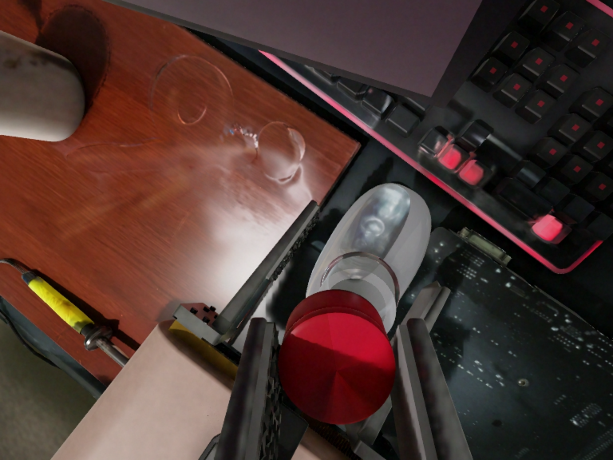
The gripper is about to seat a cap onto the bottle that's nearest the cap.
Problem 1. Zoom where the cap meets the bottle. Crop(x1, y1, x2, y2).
crop(220, 240, 420, 440)
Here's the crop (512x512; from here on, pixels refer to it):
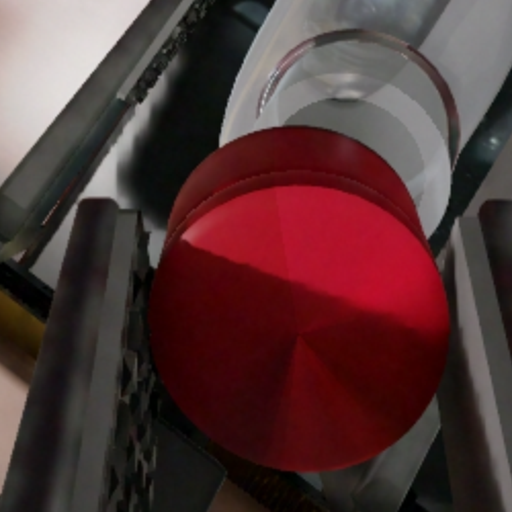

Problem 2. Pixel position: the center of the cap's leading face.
(294, 250)

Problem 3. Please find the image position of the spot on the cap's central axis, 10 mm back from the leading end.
(297, 293)

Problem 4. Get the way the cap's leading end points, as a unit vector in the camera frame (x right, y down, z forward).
[0.07, -0.12, 0.99]

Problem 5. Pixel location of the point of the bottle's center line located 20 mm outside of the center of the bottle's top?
(327, 247)

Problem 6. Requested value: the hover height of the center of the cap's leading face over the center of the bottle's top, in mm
5.9

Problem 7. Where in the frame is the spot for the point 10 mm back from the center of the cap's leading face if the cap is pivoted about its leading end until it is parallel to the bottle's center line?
(281, 293)

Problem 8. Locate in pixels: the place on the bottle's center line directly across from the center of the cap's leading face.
(340, 191)

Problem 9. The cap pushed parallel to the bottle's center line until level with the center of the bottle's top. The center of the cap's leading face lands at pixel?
(301, 228)

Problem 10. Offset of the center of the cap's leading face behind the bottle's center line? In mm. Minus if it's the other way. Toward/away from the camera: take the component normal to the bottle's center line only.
8.8

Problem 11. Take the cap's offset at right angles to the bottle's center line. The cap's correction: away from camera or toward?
Toward the camera.

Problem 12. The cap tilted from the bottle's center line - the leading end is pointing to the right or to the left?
left

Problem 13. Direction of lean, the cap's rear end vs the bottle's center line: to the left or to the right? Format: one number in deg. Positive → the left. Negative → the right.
-9.1

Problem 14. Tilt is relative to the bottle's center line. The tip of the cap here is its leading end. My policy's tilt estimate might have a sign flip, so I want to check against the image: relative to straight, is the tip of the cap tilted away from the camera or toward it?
The tip is tilted away from the camera.
